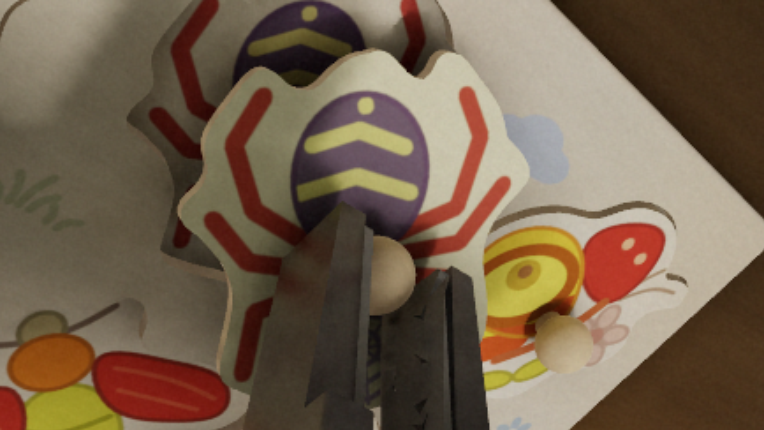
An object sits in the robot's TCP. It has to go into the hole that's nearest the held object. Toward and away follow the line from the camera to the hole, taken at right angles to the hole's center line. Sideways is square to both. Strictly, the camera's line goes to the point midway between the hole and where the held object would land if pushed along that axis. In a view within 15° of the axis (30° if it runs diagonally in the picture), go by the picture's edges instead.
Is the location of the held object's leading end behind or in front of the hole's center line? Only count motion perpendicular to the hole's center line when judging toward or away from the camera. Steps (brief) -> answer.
Leading end at (359, 231), hole at (306, 139)
Gap along the axis ≈ 17.4 mm
Pushed straight in, it lands at (327, 176)
Its miss has a component of 42.2 px away from the viewer
Scale that way ≈ 4.6 px/mm
Offset = 42.2 / 4.6 = 9.2 mm
Answer: behind
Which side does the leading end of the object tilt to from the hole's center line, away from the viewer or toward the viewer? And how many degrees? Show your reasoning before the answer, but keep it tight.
Leading end at (359, 231)
10 mm back along its center line: (378, 248)
If it were straight, that would be at (379, 267)
The difference has a component of 14.4 px toward the viewer
At about 4.61 px/mm, that's 14.4 / 4.61 = 3.1 mm
Its rear end leans asin(3.1 / 10) = 18° that way, so its leading end points away from the viewer
Answer: 18° away
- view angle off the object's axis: 24°
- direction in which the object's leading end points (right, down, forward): [-0.33, -0.29, 0.90]
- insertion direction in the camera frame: [-0.35, -0.59, 0.73]
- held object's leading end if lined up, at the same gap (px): (337, 194)
